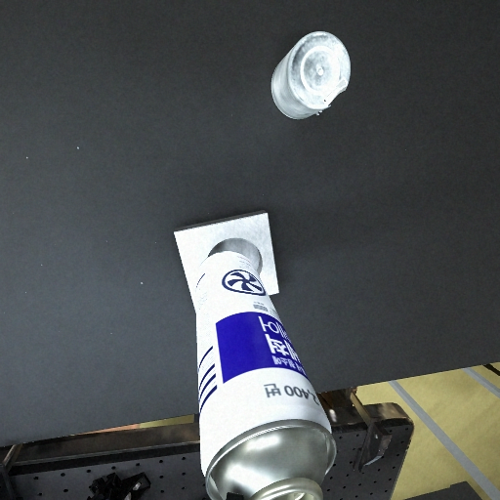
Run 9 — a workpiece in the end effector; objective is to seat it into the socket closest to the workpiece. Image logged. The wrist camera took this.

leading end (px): (226, 277)
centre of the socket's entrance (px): (234, 265)
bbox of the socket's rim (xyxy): [205, 237, 262, 291]
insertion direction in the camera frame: [-0.19, -0.30, 0.94]
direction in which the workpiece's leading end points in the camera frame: [-0.20, -0.40, 0.90]
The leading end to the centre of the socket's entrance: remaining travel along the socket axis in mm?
Unclear from this far: probably 23 to 54 mm. A closer look would help.
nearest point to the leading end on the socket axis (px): (239, 278)
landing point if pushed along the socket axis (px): (222, 264)
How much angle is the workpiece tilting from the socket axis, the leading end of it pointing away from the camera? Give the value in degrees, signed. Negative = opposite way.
-6
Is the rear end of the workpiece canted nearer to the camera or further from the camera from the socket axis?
further
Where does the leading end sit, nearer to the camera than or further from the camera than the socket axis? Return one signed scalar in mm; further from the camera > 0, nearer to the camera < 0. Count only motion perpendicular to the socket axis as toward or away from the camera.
-5.5
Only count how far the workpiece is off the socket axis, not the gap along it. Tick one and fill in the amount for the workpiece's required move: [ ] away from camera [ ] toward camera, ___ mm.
Away from camera, 5.5 mm
